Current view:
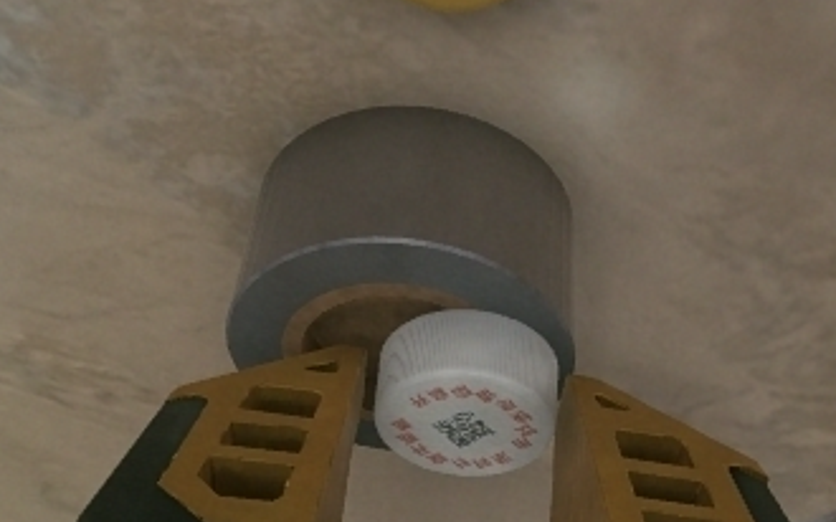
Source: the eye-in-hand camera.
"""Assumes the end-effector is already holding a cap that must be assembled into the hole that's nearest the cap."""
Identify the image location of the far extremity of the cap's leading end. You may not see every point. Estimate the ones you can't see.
(461, 418)
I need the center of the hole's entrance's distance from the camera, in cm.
18.0 cm
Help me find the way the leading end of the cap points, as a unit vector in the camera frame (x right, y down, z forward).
[0.09, -0.76, 0.65]
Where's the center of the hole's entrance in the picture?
(399, 360)
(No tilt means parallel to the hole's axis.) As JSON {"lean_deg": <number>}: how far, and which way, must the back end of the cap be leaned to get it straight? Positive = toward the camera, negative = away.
{"lean_deg": -2}
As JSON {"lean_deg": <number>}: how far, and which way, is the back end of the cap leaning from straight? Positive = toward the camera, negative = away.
{"lean_deg": 2}
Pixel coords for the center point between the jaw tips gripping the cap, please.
(467, 381)
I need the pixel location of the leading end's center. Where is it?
(468, 367)
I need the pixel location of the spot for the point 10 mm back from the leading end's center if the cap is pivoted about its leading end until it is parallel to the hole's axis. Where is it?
(465, 416)
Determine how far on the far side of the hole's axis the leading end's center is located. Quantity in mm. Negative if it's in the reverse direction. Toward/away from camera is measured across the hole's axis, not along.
-0.7
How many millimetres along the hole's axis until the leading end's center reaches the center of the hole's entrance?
0.5 mm
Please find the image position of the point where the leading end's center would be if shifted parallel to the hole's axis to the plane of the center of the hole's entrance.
(468, 365)
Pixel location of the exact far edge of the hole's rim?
(396, 415)
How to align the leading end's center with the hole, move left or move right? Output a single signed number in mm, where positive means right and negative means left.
-12.0
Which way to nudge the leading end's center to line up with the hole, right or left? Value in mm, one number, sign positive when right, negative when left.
-12.0
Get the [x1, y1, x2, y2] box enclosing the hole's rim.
[300, 296, 497, 416]
